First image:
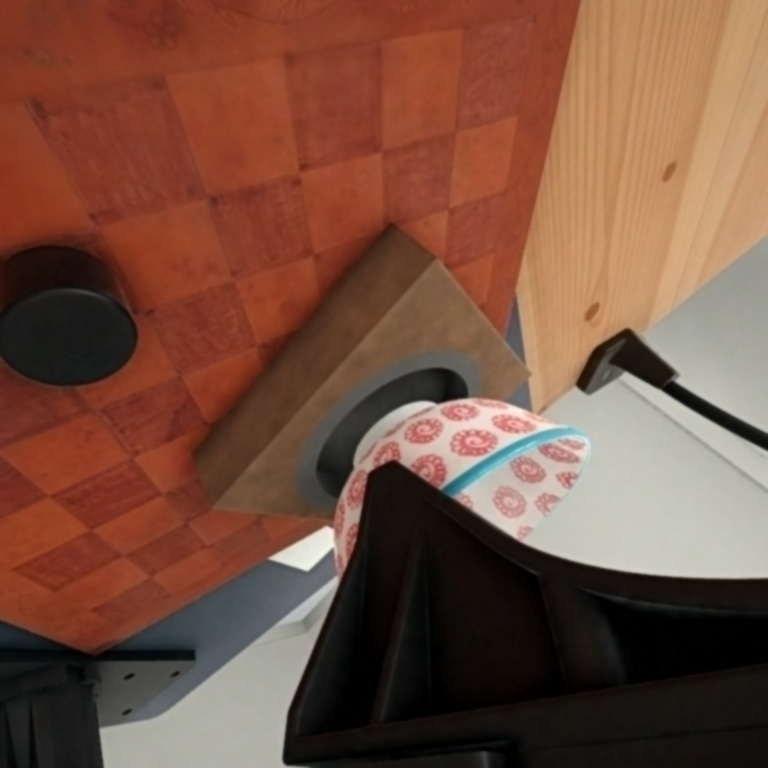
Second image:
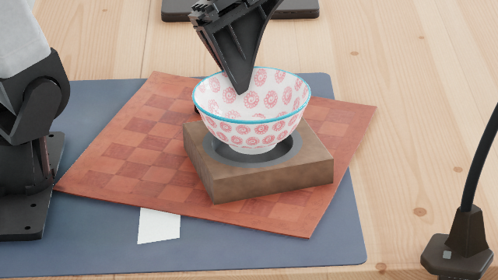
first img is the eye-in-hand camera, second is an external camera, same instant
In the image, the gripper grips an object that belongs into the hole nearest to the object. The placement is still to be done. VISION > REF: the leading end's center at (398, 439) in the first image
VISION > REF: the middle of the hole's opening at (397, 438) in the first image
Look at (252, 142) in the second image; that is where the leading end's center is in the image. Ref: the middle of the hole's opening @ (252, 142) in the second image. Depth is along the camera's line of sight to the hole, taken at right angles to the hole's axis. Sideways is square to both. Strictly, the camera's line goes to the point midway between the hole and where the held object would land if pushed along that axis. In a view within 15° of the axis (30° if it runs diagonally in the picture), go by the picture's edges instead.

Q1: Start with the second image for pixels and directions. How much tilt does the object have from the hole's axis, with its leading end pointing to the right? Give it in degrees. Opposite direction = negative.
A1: 0
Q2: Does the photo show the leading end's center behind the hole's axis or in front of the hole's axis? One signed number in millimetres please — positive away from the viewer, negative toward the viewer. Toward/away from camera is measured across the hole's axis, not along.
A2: -1.4
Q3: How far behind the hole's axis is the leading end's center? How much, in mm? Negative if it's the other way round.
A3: -1.4
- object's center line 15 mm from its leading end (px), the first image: (416, 462)
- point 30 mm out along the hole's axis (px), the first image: (433, 486)
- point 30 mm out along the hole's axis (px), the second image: (251, 116)
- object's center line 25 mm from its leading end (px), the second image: (252, 121)
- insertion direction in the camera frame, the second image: [0.02, 0.87, 0.50]
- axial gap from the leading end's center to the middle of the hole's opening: 0.3 mm
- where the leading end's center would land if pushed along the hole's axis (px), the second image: (252, 142)
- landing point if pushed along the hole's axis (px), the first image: (398, 439)
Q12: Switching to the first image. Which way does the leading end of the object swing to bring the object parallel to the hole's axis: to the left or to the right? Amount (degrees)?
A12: 0°
